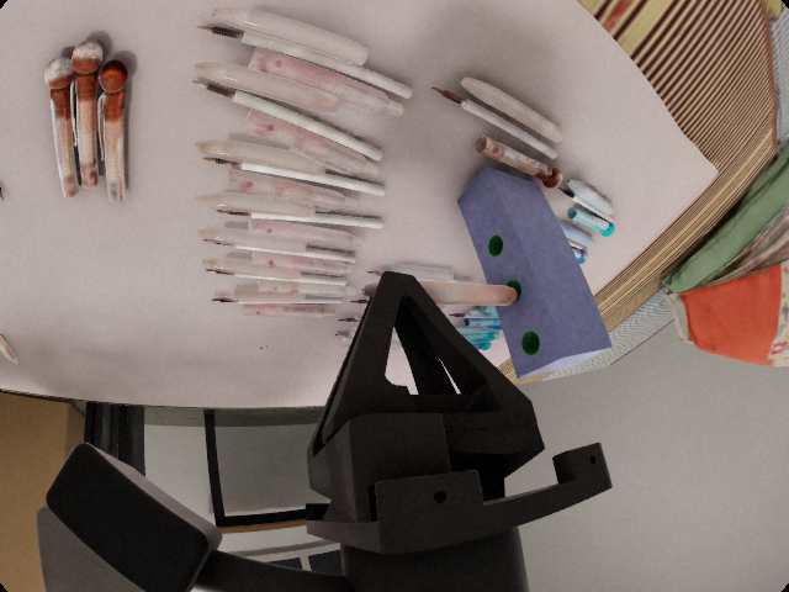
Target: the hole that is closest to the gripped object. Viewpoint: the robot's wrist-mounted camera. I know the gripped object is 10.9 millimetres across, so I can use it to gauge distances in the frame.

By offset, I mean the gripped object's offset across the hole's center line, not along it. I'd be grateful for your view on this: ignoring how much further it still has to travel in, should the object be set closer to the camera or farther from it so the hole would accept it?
farther

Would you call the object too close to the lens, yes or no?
Yes

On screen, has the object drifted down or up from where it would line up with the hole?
Down
